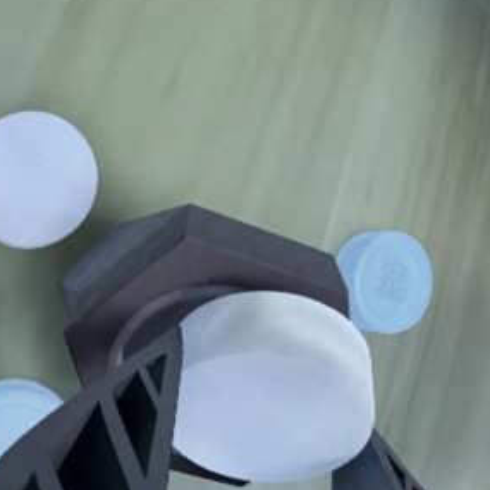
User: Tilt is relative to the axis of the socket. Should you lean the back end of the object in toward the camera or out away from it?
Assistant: toward

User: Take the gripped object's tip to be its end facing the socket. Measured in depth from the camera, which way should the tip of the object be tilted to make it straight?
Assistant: Away from the camera

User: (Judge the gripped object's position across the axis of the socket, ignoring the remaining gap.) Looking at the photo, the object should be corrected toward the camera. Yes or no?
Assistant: No

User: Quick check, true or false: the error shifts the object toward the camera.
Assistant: True

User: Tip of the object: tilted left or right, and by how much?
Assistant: Right by 7°

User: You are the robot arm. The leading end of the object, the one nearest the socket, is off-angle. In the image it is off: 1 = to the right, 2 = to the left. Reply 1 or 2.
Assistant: 1

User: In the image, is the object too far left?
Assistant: No

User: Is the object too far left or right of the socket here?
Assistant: right
